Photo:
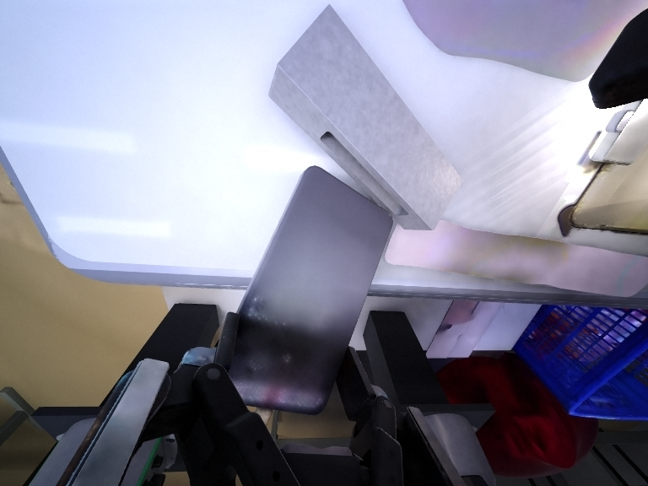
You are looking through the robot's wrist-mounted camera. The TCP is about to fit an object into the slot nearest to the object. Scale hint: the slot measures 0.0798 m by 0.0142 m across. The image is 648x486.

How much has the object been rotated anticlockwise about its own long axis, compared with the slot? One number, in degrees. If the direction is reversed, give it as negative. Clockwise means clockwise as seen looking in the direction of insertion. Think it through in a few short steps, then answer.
Across its leading end, its midline runs from (312, 165) to (388, 215)
Matched to the slot, that would run from (312, 165) to (387, 215)
So it's rolled about 1° anticlockwise
So: 1
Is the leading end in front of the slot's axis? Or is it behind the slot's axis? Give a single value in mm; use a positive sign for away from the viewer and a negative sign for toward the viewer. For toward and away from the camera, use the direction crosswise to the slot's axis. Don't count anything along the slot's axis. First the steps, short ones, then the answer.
Leading end at (353, 192), slot at (366, 178)
Gap along the axis ≈ 6.8 mm
Pushed straight in, it lands at (358, 185)
Its miss has a component of 10.3 px away from the viewer
Scale that way ≈ 0.69 px/mm
Offset = 10.3 / 0.69 = 14.9 mm
So: 14.9
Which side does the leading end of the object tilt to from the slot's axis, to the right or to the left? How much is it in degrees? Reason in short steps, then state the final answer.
Leading end at (353, 192)
50 mm back along its center line: (327, 255)
If it were straight, that would be at (315, 248)
The difference has a component of 13.6 px to the right
At about 1.44 px/mm, that's 13.6 / 1.44 = 9.4 mm
Its tail end leans asin(9.4 / 50) = 11° that way, so its leading end points to the left
So: 11° left
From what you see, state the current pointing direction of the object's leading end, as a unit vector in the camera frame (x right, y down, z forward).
[0.38, -0.91, 0.17]
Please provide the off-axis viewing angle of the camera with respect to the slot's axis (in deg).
61
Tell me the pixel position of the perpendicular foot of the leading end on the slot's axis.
(361, 186)
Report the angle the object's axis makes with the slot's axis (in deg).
11
